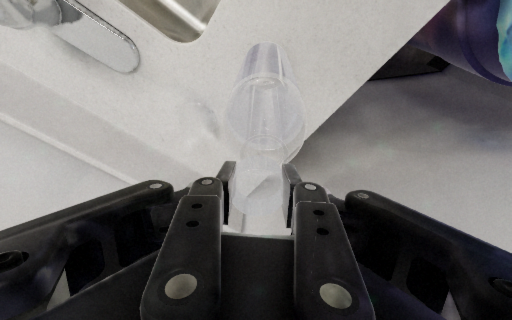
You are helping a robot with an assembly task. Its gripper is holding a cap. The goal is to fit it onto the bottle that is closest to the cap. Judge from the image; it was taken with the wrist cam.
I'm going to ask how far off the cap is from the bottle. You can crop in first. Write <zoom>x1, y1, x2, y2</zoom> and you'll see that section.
<zoom>210, 120, 310, 220</zoom>
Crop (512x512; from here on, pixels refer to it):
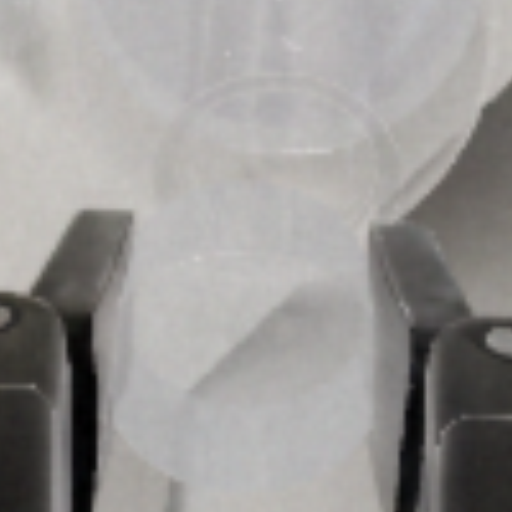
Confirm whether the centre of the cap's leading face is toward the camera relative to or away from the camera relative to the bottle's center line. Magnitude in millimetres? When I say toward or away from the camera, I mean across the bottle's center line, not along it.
toward, 0.4 mm
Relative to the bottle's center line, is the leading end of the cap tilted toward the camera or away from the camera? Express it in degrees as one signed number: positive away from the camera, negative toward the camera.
+12
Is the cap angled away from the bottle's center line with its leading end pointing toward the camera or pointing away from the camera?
away
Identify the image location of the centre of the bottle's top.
x=276, y=189
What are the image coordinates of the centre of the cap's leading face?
x=246, y=298
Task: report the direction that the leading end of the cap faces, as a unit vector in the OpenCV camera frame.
[0.03, -0.39, 0.92]
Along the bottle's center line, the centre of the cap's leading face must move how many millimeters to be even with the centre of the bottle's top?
23.5 mm
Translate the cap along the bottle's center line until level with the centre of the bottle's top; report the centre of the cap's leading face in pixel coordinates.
x=252, y=185
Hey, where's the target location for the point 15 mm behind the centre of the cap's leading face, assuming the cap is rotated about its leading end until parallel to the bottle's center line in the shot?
x=241, y=388
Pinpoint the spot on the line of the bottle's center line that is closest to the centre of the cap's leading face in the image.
x=273, y=302
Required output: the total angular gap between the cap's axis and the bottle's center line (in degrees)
12°
